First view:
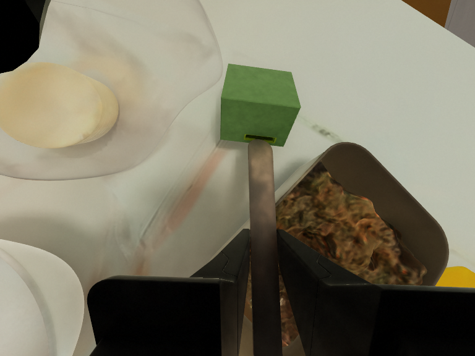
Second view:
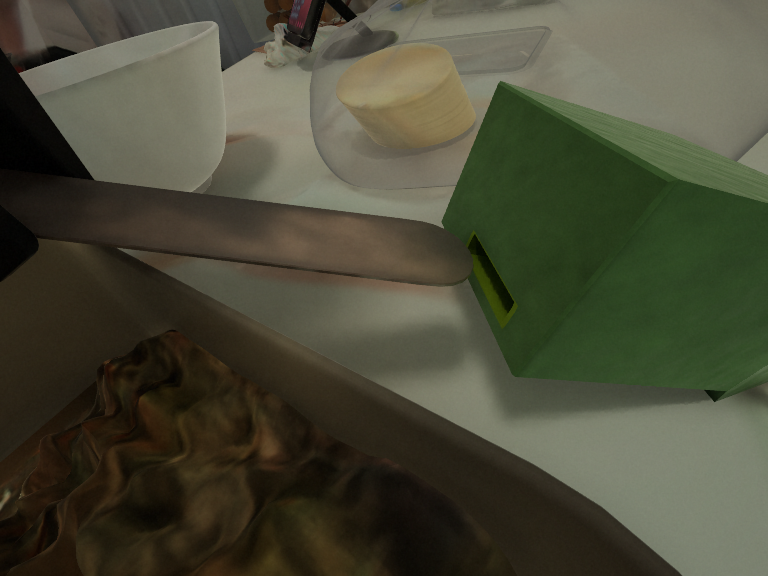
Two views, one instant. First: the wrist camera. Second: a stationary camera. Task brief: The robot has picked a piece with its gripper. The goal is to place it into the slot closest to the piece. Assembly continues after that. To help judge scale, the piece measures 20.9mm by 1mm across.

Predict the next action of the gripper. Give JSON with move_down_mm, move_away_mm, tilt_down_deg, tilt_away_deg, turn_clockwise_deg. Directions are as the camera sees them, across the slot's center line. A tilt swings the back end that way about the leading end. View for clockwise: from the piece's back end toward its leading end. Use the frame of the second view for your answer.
{"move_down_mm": 3.5, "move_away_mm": 1.3, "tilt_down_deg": -2, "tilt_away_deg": 0, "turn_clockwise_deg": -5}
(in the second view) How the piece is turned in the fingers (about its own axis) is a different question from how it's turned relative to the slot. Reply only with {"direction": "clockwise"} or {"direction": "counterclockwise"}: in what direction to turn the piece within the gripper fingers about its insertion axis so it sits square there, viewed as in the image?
{"direction": "counterclockwise"}
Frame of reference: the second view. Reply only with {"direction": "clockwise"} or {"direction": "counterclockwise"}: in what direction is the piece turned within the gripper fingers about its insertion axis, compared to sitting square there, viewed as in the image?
{"direction": "clockwise"}
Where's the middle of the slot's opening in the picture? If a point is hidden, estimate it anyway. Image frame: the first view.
(260, 138)
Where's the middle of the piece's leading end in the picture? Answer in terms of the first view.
(260, 139)
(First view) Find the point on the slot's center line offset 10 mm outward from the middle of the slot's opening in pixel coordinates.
(260, 146)
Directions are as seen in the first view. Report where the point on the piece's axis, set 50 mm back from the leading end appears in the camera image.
(261, 190)
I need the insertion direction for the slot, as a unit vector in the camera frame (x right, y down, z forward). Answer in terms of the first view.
[0.06, -0.81, 0.58]
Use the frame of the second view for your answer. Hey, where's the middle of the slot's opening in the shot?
(486, 274)
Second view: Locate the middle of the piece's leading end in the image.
(470, 256)
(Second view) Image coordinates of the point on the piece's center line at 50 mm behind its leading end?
(229, 226)
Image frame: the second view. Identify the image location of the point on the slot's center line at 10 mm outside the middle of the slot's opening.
(446, 268)
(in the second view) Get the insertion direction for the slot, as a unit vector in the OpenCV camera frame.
[0.96, 0.12, 0.25]
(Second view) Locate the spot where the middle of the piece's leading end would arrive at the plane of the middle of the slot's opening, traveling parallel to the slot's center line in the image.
(492, 259)
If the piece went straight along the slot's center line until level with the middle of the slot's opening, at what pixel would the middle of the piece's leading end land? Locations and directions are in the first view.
(259, 135)
